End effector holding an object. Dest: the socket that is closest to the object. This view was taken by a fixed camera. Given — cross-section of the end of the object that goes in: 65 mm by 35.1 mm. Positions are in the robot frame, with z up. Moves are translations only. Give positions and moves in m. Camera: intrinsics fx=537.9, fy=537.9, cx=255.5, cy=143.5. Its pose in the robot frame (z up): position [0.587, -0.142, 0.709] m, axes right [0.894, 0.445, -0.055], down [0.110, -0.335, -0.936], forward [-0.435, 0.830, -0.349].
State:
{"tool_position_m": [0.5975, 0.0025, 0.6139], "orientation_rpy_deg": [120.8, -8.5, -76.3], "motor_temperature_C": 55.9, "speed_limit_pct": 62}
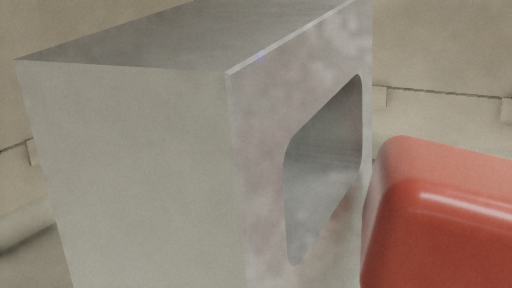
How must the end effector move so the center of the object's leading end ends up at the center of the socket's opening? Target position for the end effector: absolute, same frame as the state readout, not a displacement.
[0.5854, 0.0039, 0.6256]
